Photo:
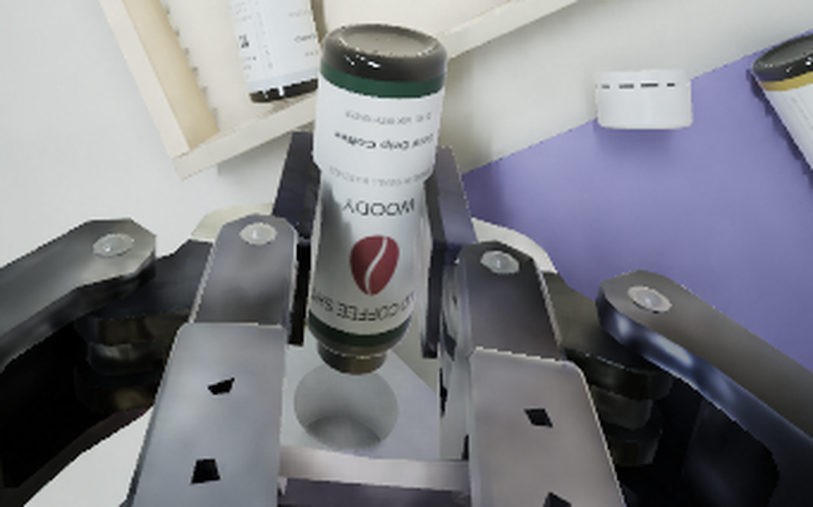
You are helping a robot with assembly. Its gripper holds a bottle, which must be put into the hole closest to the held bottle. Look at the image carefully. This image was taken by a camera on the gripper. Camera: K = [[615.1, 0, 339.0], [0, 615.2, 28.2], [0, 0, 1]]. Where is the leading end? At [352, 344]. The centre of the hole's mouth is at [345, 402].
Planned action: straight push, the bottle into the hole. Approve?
Not yet. Tilt the bottle's tail end 2° farther from the camera, pivoting on its leading end. Shift the bottle 0.64 cm farther from the camera. Then push it straight in.
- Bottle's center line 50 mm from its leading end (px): [375, 136]
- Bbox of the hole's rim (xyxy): [293, 361, 398, 450]
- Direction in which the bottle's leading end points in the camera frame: [-0.08, 0.95, 0.29]
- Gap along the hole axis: 2.22 cm
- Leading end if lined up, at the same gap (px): [354, 323]
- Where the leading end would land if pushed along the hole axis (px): [343, 426]
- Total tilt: 2°
